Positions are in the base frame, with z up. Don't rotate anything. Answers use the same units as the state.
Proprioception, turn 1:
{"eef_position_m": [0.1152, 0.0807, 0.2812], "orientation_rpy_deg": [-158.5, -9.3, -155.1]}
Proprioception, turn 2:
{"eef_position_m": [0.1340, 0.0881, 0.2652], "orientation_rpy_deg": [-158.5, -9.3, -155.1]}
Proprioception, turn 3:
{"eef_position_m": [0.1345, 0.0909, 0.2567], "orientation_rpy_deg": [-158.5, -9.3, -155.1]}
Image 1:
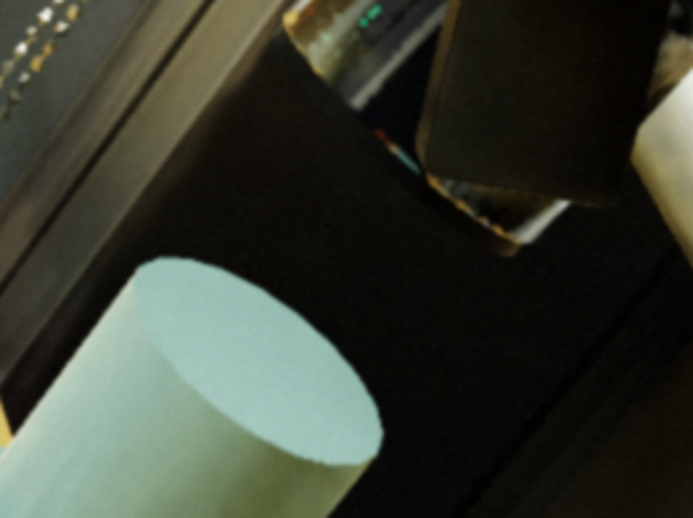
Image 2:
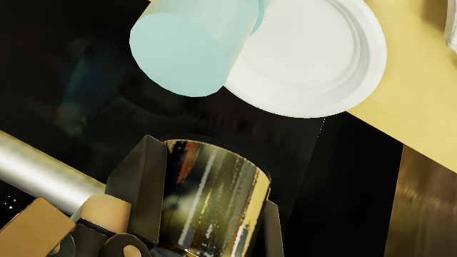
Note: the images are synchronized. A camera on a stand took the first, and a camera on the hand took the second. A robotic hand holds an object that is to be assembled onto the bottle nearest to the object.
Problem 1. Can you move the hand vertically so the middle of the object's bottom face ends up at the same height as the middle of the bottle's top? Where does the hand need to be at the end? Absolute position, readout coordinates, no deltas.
[0.1345, 0.0909, 0.2389]
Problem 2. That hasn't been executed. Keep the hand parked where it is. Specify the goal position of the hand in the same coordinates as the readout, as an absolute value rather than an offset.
[0.1345, 0.0909, 0.2567]
